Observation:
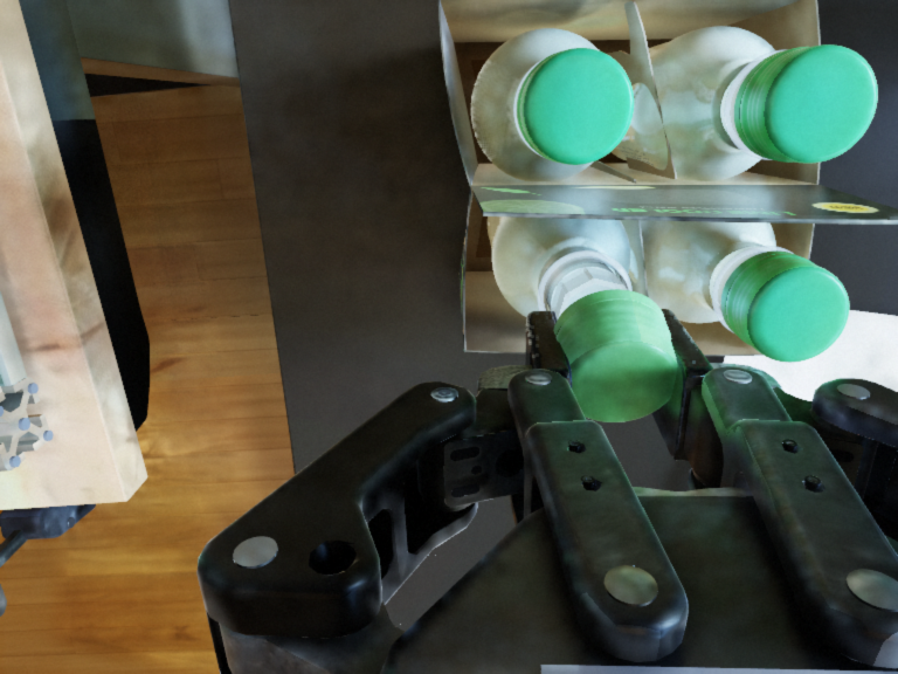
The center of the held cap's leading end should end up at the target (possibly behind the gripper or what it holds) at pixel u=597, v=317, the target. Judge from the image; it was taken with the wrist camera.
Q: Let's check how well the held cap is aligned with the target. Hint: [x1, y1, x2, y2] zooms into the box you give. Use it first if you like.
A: [510, 220, 680, 390]
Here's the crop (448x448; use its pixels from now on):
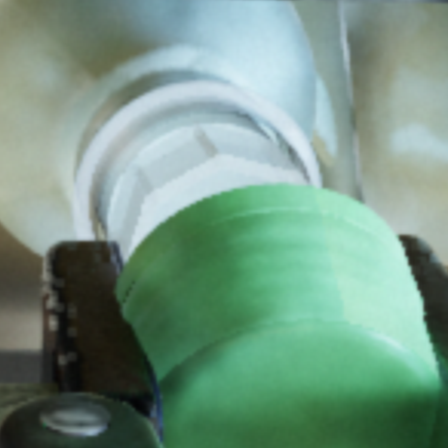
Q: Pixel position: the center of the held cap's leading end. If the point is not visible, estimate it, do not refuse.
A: [259, 298]
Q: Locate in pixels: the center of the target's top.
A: [230, 257]
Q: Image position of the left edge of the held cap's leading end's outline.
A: [112, 296]
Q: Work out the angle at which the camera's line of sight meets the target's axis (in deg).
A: 20°
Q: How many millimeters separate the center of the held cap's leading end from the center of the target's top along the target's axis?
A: 14 mm
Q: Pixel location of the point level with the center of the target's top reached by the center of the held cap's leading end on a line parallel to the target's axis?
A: [230, 252]
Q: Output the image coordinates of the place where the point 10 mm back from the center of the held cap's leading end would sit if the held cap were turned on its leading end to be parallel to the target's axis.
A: [283, 337]
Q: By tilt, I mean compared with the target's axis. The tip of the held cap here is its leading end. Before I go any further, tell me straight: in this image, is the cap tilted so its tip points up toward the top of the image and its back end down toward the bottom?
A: Yes
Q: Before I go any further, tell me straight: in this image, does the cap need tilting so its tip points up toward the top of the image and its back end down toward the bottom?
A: No
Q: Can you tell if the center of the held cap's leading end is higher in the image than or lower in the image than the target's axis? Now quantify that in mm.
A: higher, 1 mm
